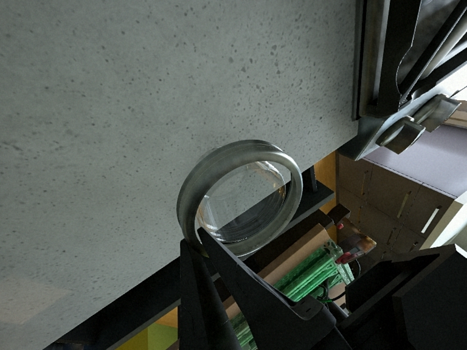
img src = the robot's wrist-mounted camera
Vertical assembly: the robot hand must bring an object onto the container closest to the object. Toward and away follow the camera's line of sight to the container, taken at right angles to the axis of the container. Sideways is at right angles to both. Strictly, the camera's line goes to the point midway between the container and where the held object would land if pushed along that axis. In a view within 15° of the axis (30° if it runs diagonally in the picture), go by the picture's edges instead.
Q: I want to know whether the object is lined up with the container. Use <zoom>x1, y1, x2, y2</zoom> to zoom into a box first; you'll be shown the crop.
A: <zoom>110, 80, 340, 310</zoom>
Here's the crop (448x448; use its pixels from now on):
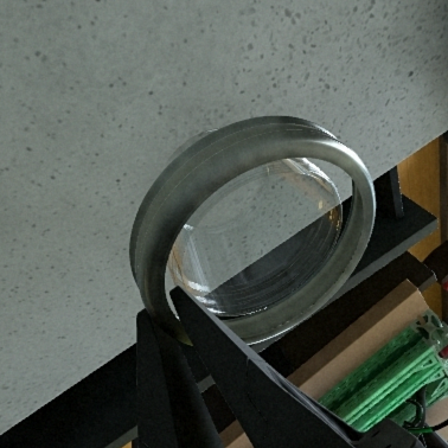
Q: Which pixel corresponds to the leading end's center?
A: (255, 232)
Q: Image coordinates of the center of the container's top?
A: (266, 250)
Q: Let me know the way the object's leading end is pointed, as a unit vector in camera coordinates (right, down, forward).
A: [-0.40, -0.46, 0.79]
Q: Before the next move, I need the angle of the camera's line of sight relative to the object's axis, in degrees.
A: 45
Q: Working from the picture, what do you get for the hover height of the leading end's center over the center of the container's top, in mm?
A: 10.8
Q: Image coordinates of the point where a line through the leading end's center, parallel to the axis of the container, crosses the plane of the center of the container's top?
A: (243, 216)
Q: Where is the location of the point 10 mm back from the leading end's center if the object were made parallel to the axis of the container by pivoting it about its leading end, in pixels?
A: (267, 250)
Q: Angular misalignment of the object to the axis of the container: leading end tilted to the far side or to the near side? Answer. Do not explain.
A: far side
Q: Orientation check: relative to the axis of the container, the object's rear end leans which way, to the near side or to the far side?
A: near side
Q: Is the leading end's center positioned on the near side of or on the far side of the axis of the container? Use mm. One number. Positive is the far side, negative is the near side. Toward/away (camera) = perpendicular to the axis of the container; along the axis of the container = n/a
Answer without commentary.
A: -25.5
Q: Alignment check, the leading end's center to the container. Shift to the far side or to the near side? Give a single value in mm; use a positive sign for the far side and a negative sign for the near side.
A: 25.5
